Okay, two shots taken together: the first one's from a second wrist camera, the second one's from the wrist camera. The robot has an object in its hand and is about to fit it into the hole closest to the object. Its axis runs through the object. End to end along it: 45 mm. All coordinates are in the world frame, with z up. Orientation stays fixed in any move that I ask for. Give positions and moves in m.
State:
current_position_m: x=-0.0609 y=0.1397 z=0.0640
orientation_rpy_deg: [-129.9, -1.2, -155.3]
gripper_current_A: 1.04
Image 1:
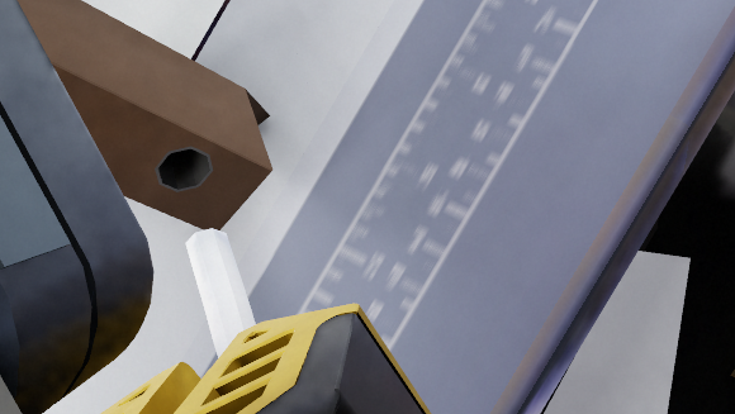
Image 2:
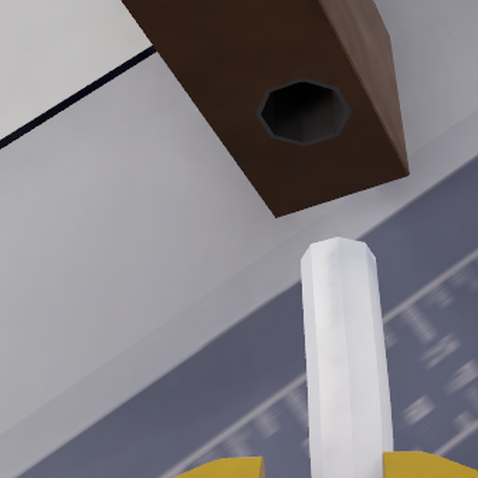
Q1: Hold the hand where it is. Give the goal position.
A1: x=-0.0609 y=0.1397 z=0.0640
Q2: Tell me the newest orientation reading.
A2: [-129.9, -1.2, -155.3]
